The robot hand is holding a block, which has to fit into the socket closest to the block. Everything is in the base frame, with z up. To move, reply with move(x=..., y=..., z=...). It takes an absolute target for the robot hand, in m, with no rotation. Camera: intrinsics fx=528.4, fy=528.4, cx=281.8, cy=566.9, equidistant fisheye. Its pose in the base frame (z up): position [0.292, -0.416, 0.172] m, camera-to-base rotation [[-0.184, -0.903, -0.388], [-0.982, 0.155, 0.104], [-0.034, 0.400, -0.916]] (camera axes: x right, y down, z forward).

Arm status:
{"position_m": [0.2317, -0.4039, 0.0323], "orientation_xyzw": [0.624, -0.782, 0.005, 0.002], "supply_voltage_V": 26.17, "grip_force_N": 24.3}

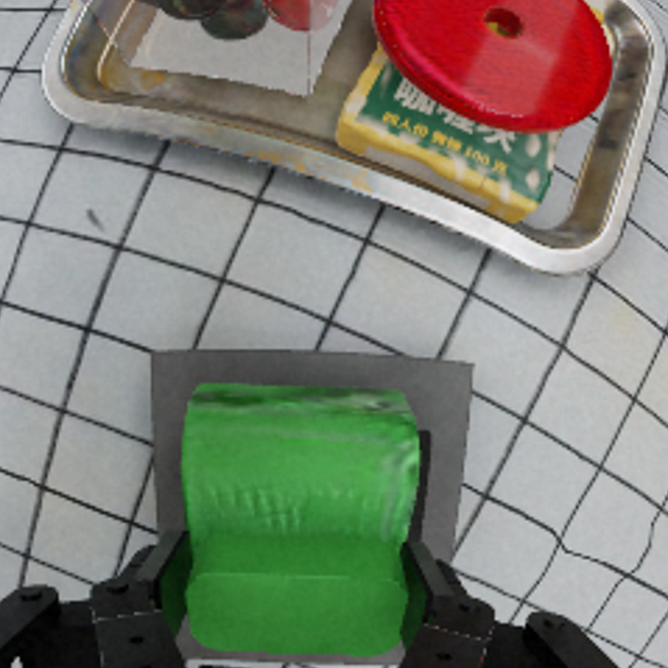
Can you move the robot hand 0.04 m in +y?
move(x=0.2317, y=-0.3639, z=0.0323)

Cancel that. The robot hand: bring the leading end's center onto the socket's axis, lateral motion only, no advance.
move(x=0.2109, y=-0.4140, z=0.0323)
